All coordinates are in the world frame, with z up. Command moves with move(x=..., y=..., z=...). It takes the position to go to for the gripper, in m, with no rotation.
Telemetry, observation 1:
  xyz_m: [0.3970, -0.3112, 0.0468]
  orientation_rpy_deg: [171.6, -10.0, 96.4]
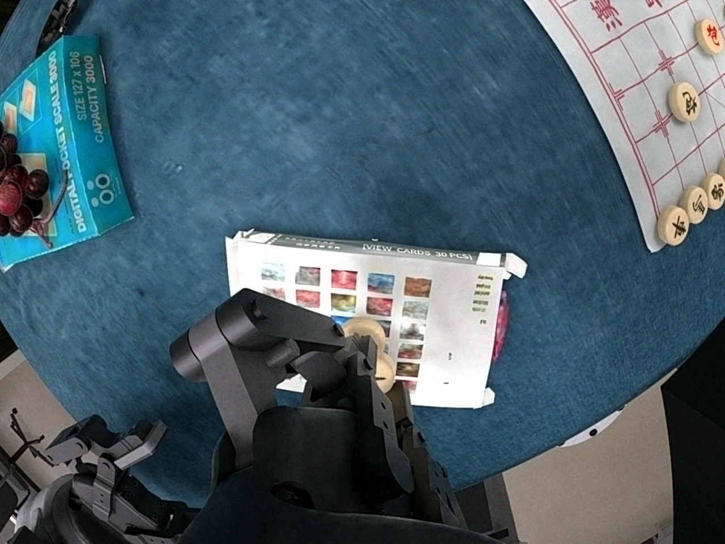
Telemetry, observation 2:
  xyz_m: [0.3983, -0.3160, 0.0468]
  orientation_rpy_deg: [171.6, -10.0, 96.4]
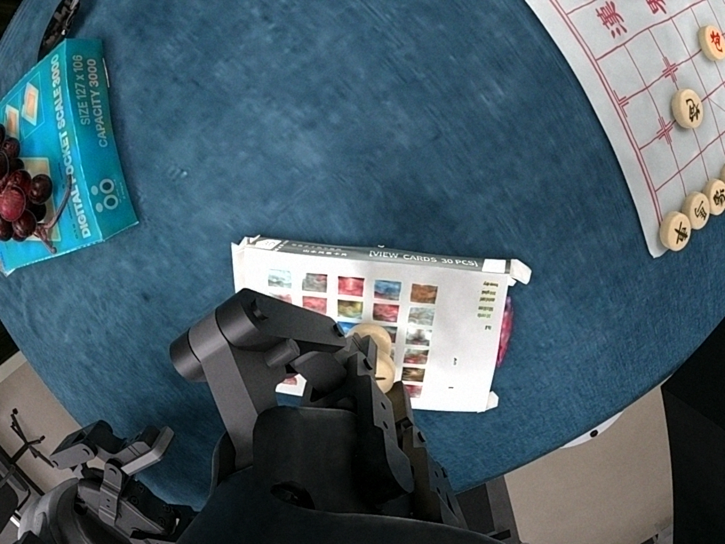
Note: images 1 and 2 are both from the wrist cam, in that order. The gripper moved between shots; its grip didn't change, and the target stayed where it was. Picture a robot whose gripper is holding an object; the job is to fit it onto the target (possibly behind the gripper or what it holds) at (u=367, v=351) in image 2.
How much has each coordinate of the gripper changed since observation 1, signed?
[0.0013, -0.0048, 0.0000]
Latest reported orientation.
[171.6, -10.0, 96.4]
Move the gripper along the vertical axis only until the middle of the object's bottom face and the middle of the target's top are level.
move(x=0.3983, y=-0.3160, z=0.0402)
